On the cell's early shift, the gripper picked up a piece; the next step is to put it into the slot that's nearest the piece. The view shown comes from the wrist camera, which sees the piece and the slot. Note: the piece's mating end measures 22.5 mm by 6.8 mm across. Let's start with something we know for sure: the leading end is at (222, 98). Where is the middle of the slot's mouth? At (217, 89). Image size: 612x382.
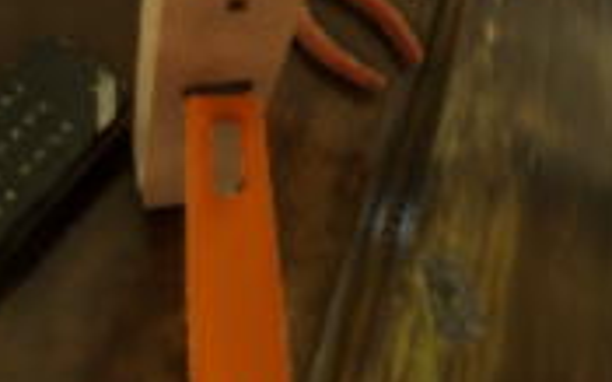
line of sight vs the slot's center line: 60°
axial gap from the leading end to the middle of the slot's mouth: 8.6 mm
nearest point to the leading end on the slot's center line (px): (223, 113)
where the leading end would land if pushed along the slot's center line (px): (217, 73)
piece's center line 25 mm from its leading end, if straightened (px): (241, 178)
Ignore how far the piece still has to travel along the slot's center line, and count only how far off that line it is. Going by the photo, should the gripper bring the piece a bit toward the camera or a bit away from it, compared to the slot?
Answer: A bit away from the camera, 9.1 mm.
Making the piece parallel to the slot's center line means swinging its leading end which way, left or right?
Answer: left
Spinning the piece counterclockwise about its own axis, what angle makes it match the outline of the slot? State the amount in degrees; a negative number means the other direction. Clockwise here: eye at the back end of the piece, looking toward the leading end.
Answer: -6
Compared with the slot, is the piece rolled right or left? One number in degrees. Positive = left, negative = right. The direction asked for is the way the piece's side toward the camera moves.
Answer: 6
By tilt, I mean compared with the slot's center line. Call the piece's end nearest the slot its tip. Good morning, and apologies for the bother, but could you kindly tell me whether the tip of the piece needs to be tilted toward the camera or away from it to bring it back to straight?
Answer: Toward
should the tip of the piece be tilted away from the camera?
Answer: no
